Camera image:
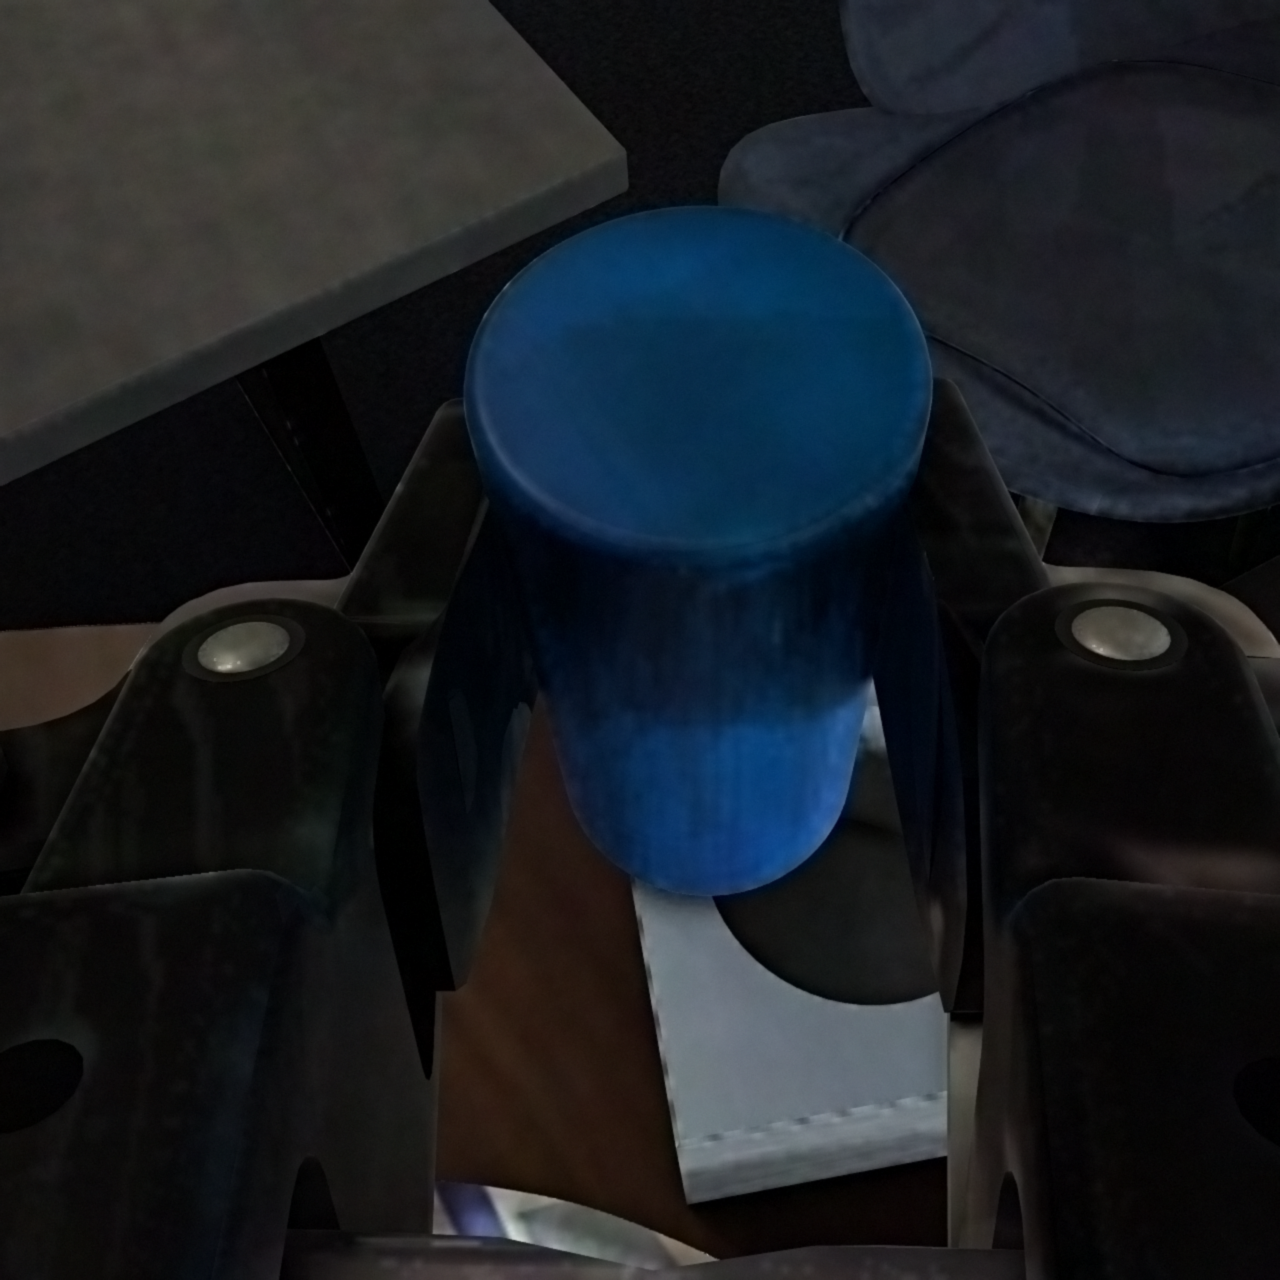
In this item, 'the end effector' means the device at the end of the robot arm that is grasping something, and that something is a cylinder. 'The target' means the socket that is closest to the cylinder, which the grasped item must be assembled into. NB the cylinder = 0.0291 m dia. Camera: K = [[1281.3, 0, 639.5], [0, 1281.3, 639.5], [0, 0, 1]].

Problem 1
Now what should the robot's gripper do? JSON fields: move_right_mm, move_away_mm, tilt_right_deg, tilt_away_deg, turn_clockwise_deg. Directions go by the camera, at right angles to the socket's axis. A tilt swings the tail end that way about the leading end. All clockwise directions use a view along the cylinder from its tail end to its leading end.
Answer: {"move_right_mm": 16.5, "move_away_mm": -4.7, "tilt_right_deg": 0, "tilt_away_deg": 0, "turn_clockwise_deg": 0}
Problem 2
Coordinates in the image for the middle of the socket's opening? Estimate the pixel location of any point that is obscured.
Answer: [860, 845]
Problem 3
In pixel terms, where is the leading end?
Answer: [706, 761]
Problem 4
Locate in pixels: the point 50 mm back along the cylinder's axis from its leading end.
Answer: [697, 460]
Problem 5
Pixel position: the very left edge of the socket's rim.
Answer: [703, 823]
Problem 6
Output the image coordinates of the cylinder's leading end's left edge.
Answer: [566, 743]
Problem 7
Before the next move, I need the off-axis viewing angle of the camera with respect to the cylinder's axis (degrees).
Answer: 24°
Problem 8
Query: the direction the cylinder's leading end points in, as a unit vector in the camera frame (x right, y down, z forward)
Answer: [0.06, 0.49, 0.87]
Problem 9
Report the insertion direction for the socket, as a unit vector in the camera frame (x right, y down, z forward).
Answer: [0.05, 0.49, 0.87]
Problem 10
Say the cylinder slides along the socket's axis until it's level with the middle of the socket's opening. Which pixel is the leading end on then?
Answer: [706, 781]
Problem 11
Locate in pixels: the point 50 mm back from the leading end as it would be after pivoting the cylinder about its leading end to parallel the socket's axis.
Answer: [701, 464]
